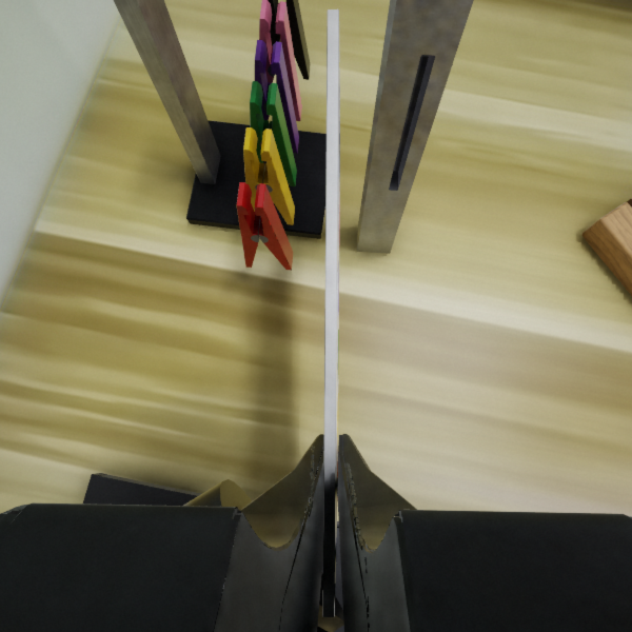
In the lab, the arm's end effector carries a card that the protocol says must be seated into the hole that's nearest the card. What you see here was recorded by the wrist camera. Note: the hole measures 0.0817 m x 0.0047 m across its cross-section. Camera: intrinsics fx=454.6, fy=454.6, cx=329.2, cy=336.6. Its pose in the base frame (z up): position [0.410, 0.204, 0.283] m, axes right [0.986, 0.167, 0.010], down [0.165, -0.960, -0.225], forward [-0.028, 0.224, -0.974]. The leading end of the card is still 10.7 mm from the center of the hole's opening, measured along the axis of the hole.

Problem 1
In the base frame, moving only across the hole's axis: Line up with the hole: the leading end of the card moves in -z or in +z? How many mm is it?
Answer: -z, 33.7 mm

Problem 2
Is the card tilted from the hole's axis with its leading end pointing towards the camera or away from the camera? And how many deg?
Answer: towards, 14 degrees

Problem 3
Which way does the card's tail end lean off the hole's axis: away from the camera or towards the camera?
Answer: away
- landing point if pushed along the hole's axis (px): [337, 67]
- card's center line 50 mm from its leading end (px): [334, 242]

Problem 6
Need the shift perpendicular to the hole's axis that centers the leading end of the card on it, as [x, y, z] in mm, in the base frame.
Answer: [29.7, 3.1, -33.7]
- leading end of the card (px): [335, 93]
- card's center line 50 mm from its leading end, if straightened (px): [325, 230]

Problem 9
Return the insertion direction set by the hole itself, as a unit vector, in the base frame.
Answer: [-0.11, 0.99, 0.00]
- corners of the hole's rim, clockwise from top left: [421, 54], [435, 55], [397, 190], [388, 190]

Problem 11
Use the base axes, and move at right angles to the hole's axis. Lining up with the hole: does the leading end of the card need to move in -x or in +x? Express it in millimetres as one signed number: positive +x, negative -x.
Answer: 29.7
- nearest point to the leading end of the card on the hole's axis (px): [406, 159]
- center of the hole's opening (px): [407, 137]

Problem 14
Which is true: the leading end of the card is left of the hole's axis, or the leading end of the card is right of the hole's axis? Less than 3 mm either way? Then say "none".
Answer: left

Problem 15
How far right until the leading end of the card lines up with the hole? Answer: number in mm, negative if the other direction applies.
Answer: 27.2
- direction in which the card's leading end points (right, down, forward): [0.01, -1.00, 0.00]
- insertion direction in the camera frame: [0.06, -0.97, 0.23]

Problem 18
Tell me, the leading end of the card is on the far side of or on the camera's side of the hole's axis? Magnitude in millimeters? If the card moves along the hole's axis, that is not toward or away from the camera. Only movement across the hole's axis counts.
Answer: camera's side, 35.8 mm

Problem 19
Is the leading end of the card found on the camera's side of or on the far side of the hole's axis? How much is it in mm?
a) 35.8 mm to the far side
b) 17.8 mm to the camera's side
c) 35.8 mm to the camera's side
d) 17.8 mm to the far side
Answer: c

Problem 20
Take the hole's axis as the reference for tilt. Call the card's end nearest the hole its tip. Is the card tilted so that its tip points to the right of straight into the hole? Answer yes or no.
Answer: no

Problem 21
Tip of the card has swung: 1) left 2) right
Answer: 1
